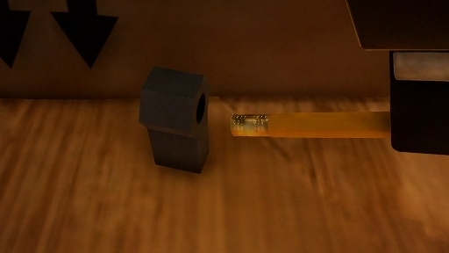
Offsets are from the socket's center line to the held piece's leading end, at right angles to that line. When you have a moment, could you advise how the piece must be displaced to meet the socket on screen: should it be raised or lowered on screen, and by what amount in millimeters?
Raised, 3.4 mm

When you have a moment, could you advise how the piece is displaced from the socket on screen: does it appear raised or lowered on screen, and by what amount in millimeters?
Lowered, 3.4 mm

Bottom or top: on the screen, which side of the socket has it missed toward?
bottom

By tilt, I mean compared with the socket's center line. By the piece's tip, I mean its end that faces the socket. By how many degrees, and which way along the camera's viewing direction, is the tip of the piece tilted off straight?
16° away from the camera

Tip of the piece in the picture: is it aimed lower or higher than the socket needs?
lower

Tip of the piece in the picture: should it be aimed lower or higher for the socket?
higher

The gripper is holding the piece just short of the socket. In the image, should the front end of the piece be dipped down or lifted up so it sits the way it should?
up

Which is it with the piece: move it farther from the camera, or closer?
Move it closer to the camera, 2.5 mm.

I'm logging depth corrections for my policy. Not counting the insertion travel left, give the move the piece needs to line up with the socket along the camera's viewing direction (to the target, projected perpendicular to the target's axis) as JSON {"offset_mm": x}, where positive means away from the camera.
{"offset_mm": -2.5}
